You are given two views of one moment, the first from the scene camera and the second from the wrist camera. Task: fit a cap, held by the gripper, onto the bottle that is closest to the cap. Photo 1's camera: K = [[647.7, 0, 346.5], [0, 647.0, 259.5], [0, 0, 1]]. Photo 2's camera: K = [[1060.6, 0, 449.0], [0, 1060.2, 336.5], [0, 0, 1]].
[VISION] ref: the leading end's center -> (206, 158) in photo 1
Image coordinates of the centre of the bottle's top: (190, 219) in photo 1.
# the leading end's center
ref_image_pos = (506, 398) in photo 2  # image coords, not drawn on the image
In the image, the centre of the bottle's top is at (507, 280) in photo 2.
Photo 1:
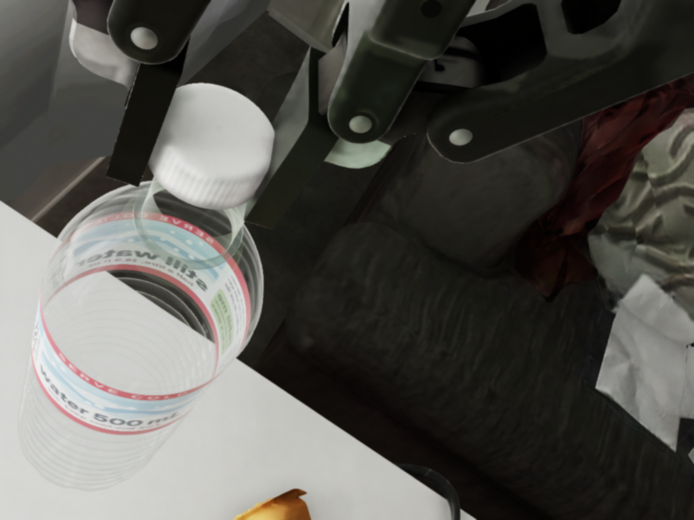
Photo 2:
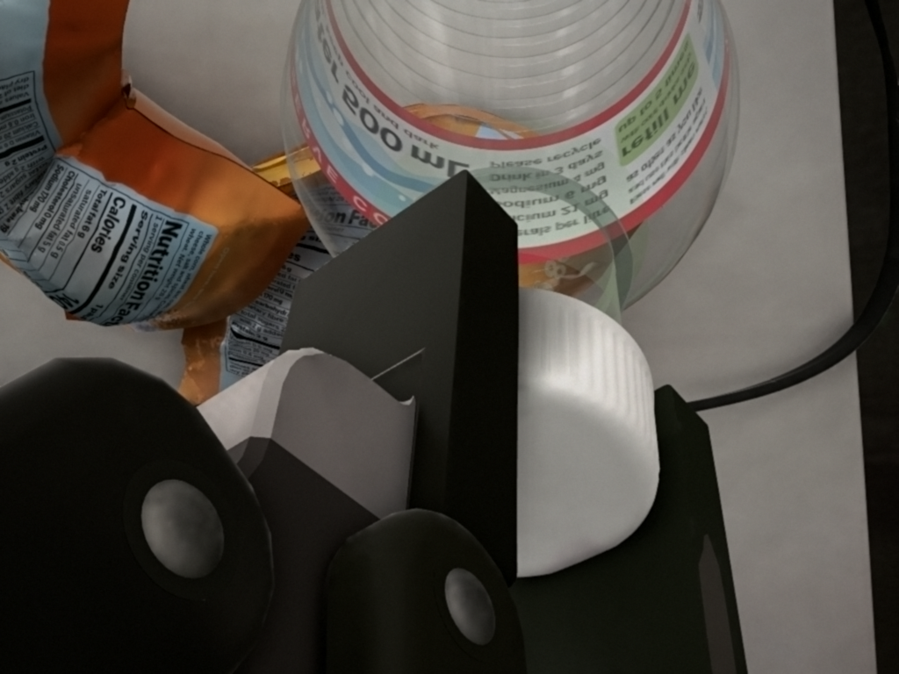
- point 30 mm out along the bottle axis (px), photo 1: (225, 144)
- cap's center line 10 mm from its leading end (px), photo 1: (219, 131)
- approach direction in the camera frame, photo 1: [-0.44, 0.49, 0.75]
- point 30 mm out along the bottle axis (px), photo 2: (508, 483)
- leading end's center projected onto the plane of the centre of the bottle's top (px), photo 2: (505, 261)
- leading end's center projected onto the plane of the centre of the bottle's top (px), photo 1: (182, 211)
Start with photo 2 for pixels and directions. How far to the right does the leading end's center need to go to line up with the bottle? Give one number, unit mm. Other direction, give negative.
0
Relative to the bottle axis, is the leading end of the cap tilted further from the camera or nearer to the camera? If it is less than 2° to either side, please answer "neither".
neither
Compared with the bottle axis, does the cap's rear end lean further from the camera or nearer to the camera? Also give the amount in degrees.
1° further
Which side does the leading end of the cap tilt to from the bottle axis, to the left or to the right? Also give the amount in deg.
1° right
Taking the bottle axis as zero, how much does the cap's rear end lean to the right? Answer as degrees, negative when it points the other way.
-1
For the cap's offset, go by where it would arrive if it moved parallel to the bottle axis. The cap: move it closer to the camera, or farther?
Farther
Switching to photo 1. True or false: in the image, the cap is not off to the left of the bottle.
False
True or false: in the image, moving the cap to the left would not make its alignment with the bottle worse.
False
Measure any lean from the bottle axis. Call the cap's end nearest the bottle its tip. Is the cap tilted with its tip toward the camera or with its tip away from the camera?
It's tilted 2° with its tip away from the camera.
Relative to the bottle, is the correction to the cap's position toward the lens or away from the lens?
Toward the lens
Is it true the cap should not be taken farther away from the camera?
Yes
